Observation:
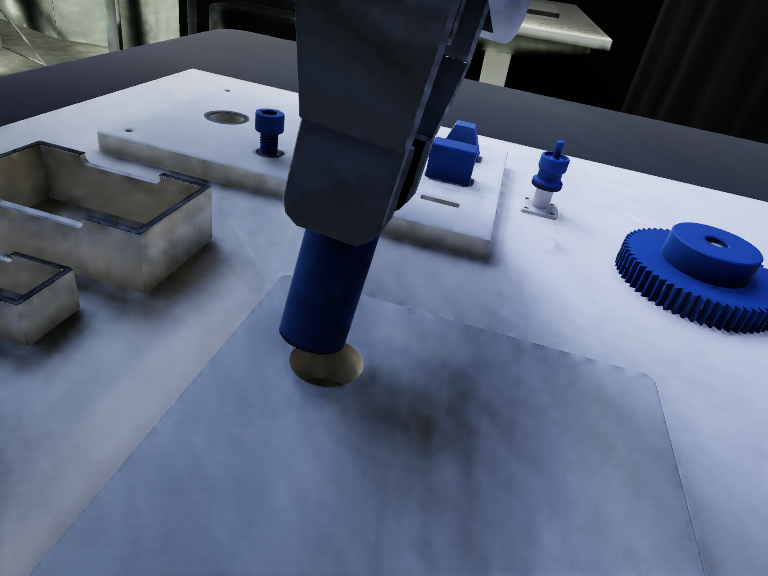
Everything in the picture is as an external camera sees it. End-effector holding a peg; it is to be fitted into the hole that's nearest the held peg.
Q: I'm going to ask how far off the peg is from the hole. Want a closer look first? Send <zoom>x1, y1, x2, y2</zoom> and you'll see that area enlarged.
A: <zoom>210, 230, 440, 460</zoom>
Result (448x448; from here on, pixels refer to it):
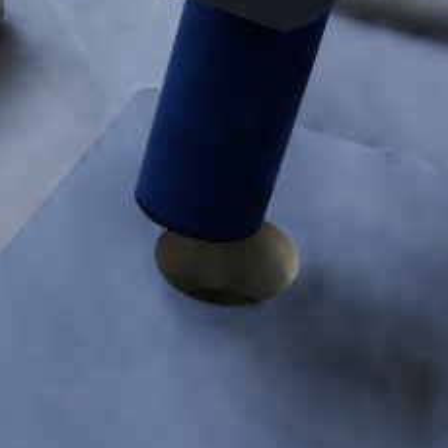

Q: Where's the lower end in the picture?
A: (198, 208)

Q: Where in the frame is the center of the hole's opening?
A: (227, 254)

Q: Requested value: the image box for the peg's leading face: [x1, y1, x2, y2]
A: [133, 174, 261, 245]

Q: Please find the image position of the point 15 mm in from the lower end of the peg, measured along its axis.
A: (231, 97)

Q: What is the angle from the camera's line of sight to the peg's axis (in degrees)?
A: 61 deg

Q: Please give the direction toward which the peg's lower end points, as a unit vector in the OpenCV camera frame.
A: [-0.30, 0.88, 0.37]

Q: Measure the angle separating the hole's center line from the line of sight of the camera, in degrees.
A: 49 deg

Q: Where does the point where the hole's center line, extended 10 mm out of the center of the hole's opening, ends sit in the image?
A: (235, 190)

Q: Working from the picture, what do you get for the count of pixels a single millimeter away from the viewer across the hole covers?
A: 5.5

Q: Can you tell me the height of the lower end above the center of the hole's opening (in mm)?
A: 6 mm

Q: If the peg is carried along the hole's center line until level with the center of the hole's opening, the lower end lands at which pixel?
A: (194, 243)

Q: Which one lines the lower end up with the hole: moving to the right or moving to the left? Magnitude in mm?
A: right, 4 mm

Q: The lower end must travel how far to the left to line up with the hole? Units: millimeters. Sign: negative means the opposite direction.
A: -4

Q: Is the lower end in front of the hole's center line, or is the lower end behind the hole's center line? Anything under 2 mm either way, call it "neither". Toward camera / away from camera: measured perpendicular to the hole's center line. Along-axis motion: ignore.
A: neither

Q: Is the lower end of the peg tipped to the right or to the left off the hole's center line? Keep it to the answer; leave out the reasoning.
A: left

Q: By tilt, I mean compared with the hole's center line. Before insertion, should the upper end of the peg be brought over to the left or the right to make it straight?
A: left

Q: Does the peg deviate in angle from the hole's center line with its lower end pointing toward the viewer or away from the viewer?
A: toward

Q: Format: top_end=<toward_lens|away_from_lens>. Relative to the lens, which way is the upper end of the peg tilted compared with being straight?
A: top_end=away_from_lens
